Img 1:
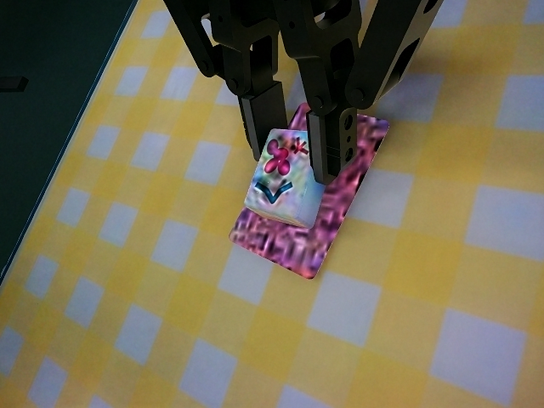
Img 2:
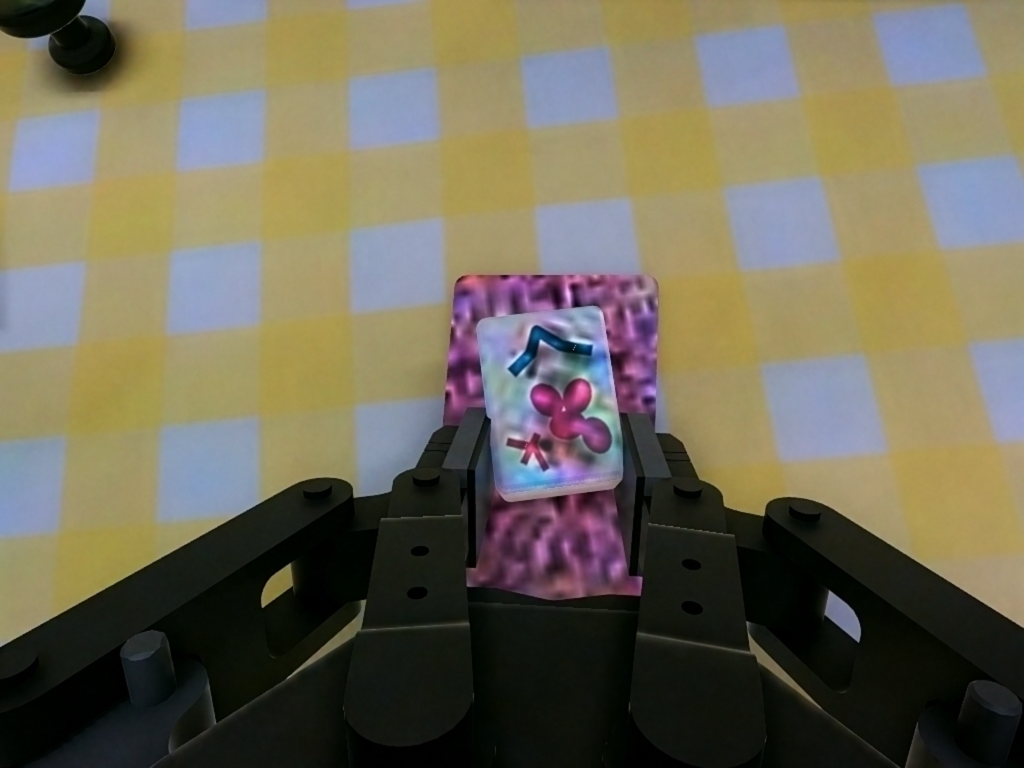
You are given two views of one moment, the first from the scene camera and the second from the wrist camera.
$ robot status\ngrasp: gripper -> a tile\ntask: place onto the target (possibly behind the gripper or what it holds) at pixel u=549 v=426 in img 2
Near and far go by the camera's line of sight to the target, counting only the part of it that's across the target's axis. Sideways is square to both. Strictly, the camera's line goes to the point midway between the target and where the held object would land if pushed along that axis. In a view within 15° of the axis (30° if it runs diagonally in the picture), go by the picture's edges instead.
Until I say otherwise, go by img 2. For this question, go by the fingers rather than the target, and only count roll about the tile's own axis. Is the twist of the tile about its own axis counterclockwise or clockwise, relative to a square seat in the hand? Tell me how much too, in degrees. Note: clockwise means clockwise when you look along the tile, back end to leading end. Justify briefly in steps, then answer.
Across its leading end, its midline runs from (491, 421) to (607, 407)
Square in the fingers, that would run from (491, 412) to (608, 416)
So it's rolled about 9° counterclockwise
Answer: 9 deg counterclockwise

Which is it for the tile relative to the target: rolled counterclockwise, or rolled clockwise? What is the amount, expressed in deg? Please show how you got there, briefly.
Across its leading end, its midline runs from (491, 421) to (607, 407)
Matched to the target, that would run from (491, 412) to (608, 417)
So it's rolled about 9° counterclockwise
Answer: 9 deg counterclockwise

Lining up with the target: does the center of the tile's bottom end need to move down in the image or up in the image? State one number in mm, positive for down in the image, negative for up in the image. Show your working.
Leading end at (549, 414), target at (549, 426)
Gap along the axis ≈ 3.5 mm
Pushed straight on, it lands at (549, 417)
Its miss has a component of 8.9 px up in the image
Scale that way ≈ 3.69 px/mm
Offset = 8.9 / 3.69 = 2.4 mm
Answer: +2.4

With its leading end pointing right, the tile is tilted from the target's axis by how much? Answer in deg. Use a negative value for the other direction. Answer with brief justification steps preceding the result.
Leading end at (549, 414)
20 mm back along its center line: (549, 395)
If it were straight, that would be at (548, 396)
The difference has a component of 0.6 px right
At about 4.34 px/mm, that's 0.6 / 4.34 = 0.1 mm
Its back end leans asin(0.1 / 20) = 0° that way
Answer: 0
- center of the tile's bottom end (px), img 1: (299, 185)
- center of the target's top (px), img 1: (304, 183)
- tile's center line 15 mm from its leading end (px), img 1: (286, 173)
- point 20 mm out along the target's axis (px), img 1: (287, 167)
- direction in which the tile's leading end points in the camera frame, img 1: [0.47, 0.32, 0.82]
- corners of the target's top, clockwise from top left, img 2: (455, 269), (658, 274), (659, 610), (427, 595)
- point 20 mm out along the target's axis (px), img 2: (548, 409)
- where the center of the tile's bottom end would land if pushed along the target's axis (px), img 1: (302, 187)
